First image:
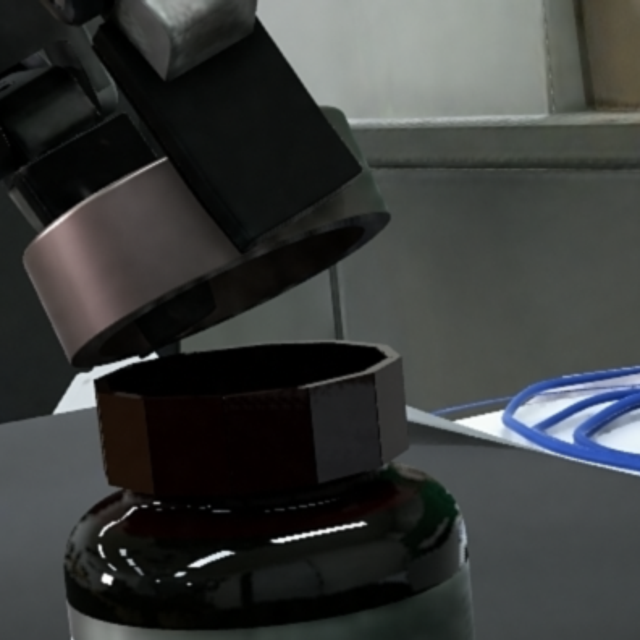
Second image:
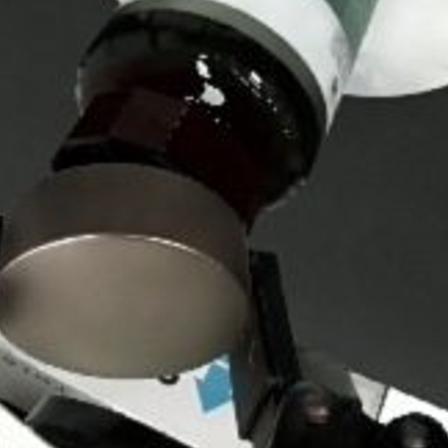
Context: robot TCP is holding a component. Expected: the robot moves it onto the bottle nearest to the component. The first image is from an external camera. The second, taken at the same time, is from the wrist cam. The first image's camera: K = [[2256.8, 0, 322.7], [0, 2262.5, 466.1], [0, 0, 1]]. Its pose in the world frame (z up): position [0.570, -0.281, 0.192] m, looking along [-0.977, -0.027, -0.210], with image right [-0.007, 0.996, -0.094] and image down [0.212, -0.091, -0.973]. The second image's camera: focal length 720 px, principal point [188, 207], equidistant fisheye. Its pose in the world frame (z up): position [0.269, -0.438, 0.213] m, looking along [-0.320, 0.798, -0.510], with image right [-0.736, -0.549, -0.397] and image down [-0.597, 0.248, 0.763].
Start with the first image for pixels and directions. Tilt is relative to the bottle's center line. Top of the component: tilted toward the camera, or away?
Away

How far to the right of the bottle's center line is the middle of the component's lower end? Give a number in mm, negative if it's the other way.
-1.0

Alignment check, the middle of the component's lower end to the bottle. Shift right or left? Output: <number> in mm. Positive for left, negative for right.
-1.0

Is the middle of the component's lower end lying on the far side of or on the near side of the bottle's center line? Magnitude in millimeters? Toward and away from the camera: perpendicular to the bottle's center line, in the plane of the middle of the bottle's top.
far side, 0.1 mm

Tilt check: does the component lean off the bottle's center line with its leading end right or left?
right

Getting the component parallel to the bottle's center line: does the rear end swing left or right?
right
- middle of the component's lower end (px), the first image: [232, 292]
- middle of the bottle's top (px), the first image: [246, 367]
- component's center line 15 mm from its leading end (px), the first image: [191, 205]
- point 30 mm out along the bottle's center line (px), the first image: [226, 174]
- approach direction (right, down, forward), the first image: [0.09, 0.97, 0.21]
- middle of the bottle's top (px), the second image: [143, 209]
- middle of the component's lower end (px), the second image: [122, 249]
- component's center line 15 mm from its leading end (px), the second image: [118, 307]
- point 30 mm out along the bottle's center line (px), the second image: [82, 318]
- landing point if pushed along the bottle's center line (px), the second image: [145, 208]
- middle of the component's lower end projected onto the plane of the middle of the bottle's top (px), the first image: [240, 368]

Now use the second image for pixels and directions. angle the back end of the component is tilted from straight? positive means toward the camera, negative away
+15°
